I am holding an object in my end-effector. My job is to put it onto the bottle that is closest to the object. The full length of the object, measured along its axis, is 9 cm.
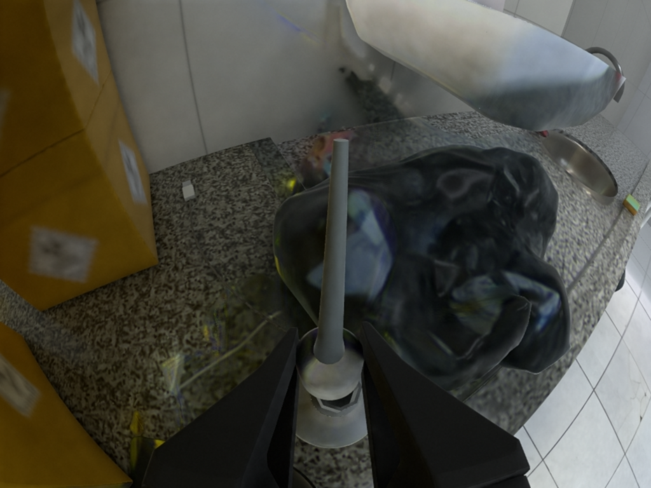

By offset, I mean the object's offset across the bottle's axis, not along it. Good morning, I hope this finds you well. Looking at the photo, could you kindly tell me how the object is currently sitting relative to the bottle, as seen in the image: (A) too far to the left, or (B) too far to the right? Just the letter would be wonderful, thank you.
A
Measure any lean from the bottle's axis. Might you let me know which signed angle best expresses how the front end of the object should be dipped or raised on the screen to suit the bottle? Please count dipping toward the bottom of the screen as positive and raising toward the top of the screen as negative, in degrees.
-7°
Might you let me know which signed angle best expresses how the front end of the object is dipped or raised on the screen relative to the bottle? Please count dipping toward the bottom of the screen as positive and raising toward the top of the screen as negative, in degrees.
+7°
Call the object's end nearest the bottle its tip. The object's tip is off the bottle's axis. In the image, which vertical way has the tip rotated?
Down
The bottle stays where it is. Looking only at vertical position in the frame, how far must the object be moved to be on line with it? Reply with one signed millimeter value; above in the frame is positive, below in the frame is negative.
-6 mm
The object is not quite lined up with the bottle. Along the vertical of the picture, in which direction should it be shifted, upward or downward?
Downward
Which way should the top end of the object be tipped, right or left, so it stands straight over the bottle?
It should be tipped right.
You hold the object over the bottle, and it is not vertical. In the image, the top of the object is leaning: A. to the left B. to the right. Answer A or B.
A
